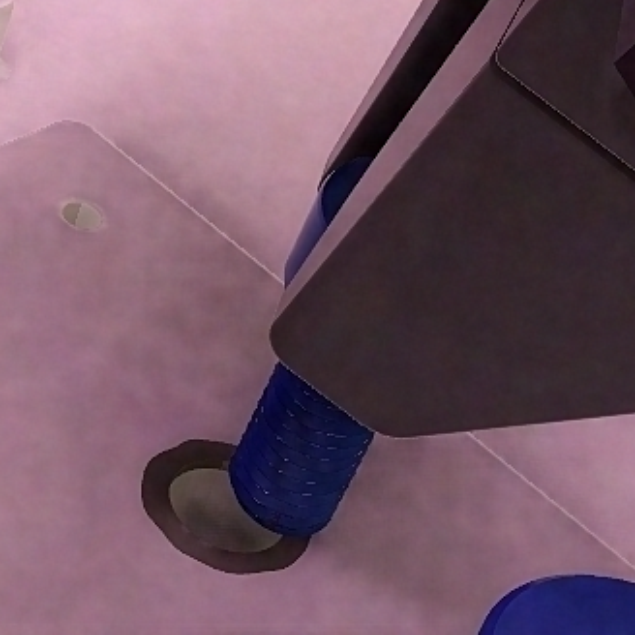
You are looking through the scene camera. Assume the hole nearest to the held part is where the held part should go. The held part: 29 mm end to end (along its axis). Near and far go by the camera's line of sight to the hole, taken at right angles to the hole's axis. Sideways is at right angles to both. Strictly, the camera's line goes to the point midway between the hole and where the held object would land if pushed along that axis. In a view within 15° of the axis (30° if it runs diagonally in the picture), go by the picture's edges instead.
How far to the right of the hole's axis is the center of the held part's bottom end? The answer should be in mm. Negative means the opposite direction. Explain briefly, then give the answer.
Leading end at (279, 491), hole at (227, 505)
Gap along the axis ≈ 0.8 mm
Pushed straight in, it lands at (276, 498)
Its miss has a component of 42.8 px to the right
Scale that way ≈ 13.99 px/mm
Offset = 42.8 / 13.99 = 3.1 mm
So: +3.1
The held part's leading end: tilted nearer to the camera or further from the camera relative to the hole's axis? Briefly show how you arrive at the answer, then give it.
If it were straight, the held part would be seen about 48° from end-on
It's seen about 42° from end-on
Its rear end leans 48 - 42 = 6° nearer to the camera, so its leading end points further from the camera
So: Further
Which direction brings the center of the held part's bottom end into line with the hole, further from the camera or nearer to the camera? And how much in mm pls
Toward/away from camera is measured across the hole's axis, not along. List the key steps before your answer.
Leading end at (279, 491), hole at (227, 505)
Gap along the axis ≈ 0.8 mm
Pushed straight in, it lands at (276, 498)
Its miss has a component of 26.8 px further from the camera
Scale that way ≈ 9.42 px/mm
Offset = 26.8 / 9.42 = 2.8 mm
So: 2.8 mm nearer
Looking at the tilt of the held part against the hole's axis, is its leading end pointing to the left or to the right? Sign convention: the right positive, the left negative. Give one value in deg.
-3
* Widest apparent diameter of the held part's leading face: 116 px
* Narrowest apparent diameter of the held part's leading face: 84 px
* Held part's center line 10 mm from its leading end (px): (323, 405)
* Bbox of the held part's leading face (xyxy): [225, 444, 333, 539]
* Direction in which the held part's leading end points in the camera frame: [-0.23, 0.77, 0.60]
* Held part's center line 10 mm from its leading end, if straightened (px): (321, 393)
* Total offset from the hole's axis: 4.2 mm
